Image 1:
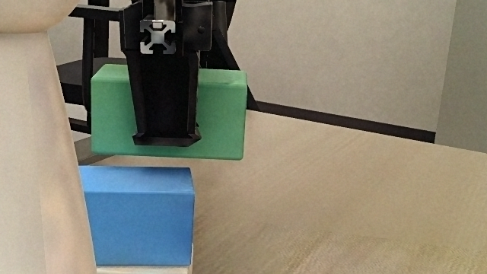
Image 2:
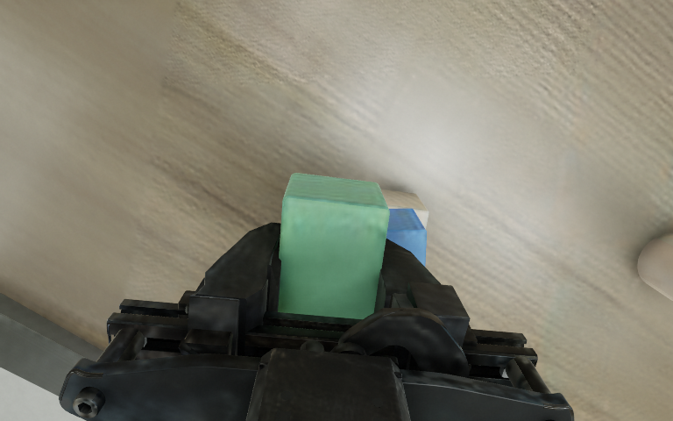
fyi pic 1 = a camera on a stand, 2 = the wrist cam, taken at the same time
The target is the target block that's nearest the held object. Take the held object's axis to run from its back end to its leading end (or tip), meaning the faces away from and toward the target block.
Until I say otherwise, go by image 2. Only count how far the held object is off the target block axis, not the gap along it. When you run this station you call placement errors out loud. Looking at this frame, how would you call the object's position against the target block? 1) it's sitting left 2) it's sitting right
1
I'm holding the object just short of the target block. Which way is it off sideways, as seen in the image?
Left.
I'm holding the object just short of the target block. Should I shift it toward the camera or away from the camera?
I should shift it away from the camera.
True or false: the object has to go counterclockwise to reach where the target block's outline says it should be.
True.
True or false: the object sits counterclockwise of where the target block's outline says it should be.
False.
